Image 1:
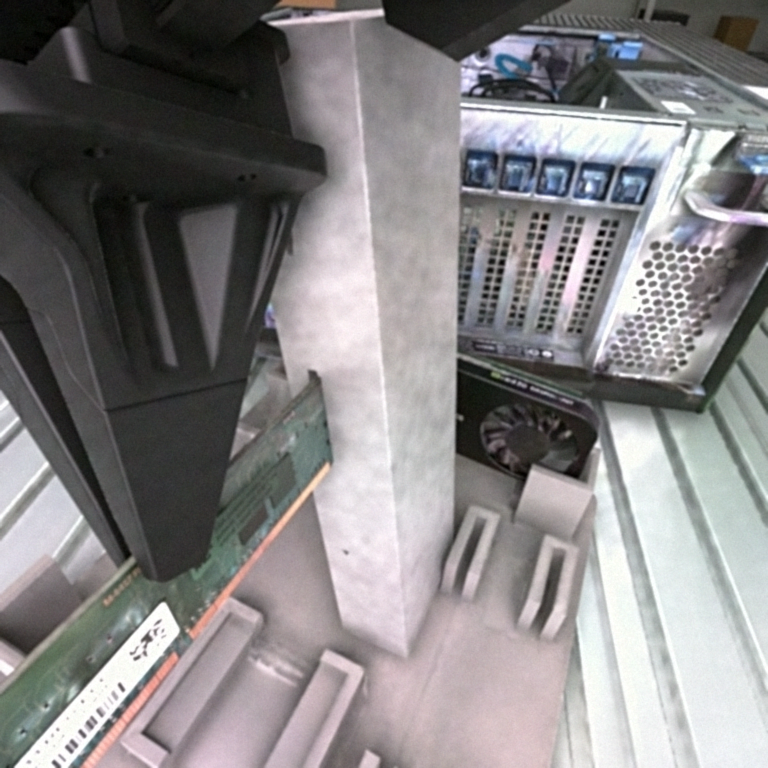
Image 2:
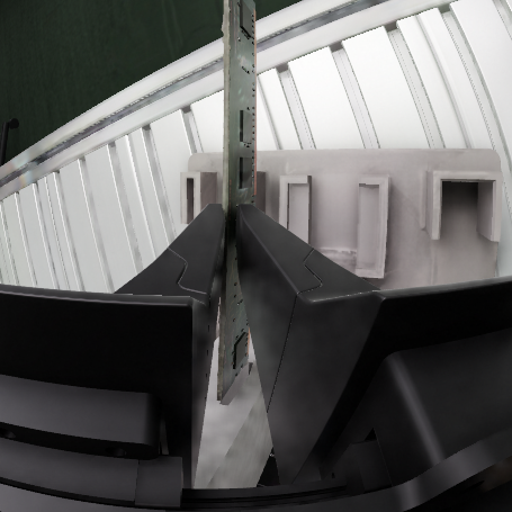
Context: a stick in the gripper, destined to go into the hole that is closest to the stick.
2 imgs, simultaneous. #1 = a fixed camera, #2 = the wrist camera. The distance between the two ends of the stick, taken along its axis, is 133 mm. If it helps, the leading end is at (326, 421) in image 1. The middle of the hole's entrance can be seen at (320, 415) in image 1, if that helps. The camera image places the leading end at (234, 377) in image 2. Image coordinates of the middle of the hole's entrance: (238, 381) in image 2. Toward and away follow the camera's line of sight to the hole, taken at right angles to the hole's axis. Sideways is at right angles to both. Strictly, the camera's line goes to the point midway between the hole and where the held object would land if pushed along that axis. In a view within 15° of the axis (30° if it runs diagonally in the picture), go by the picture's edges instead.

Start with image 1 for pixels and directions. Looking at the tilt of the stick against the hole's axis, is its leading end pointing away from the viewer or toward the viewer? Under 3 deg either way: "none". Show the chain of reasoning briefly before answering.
Leading end at (326, 421)
50 mm back along its center line: (200, 562)
If it were straight, that would be at (205, 567)
The difference has a component of 0.9 px toward the viewer
At about 1.71 px/mm, that's 0.9 / 1.71 = 0.5 mm
Its back end leans asin(0.5 / 50) = 1° that way, so its leading end points away from the viewer
=> none
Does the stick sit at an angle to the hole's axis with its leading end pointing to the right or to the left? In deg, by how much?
Right, 2 deg
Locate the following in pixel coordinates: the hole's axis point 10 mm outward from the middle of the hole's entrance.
(301, 438)
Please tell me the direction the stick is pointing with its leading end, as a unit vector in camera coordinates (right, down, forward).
[0.45, -0.54, 0.71]
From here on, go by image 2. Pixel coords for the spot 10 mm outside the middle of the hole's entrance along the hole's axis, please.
(239, 357)
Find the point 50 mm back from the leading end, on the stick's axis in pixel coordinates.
(240, 239)
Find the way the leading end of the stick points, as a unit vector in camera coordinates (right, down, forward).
[-0.01, 1.00, 0.05]
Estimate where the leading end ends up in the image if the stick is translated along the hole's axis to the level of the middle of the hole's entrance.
(234, 379)
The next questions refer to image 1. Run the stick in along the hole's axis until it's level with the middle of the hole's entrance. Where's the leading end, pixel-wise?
(327, 420)
